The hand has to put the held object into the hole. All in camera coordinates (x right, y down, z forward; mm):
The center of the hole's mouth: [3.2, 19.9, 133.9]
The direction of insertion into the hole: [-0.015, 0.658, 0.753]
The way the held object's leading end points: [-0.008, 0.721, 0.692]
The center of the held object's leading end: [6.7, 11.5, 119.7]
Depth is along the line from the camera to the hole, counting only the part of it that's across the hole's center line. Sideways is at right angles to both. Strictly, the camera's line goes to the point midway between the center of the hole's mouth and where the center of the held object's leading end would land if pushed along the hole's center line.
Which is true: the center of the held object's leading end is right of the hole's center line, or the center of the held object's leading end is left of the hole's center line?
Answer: right

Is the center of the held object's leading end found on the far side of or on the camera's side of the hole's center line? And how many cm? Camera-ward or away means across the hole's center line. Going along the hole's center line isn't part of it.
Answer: camera's side, 0.27 cm

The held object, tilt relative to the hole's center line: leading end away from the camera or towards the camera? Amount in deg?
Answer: towards, 5.0 degrees

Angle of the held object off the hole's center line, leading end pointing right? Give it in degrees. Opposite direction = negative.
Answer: 0.9
